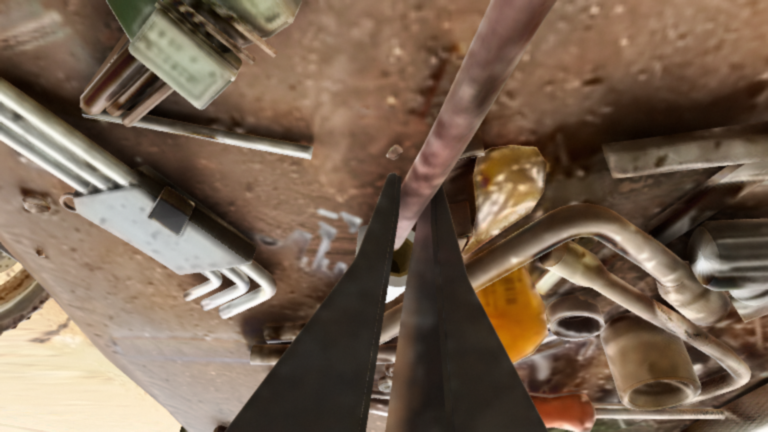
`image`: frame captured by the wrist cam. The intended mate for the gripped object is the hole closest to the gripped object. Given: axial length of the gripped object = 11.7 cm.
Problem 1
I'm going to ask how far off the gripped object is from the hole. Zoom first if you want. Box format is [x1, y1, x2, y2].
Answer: [280, 180, 420, 320]
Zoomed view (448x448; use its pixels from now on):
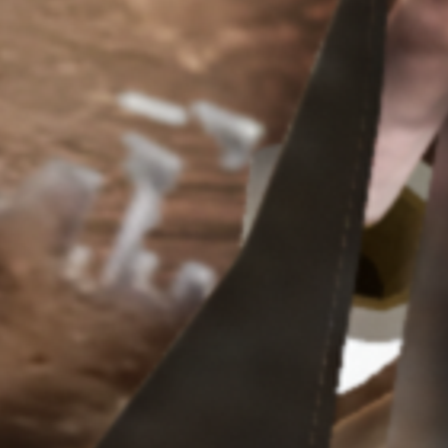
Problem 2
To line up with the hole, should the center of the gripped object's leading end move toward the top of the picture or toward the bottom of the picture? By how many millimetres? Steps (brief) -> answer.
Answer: Leading end at (351, 186), hole at (374, 243)
Gap along the axis ≈ 37.4 mm
Pushed straight in, it lands at (297, 268)
Its miss has a component of 27.3 px toward the bottom of the picture
Scale that way ≈ 8.79 px/mm
Offset = 27.3 / 8.79 = 3.1 mm
Final answer: 3.1 mm up
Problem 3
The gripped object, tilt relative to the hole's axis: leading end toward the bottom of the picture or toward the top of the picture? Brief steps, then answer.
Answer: Leading end at (351, 186)
30 mm back along its center line: (422, 58)
If it were straight, that would be at (417, 85)
The difference has a component of 27.8 px toward the top of the picture
At about 13.1 px/mm, that's 27.8 / 13.1 = 2.1 mm
Its tail end leans asin(2.1 / 30) = 4° that way, so its leading end points toward the bottom of the picture
Final answer: down
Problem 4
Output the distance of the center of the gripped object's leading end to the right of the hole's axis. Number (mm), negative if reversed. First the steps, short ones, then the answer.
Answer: Leading end at (351, 186), hole at (374, 243)
Gap along the axis ≈ 37.4 mm
Pushed straight in, it lands at (297, 268)
Its miss has a component of 77.1 px left
Scale that way ≈ 8.84 px/mm
Offset = 77.1 / 8.84 = 8.7 mm
Final answer: -8.7
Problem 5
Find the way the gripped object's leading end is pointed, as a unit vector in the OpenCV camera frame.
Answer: [-0.16, 0.35, 0.92]
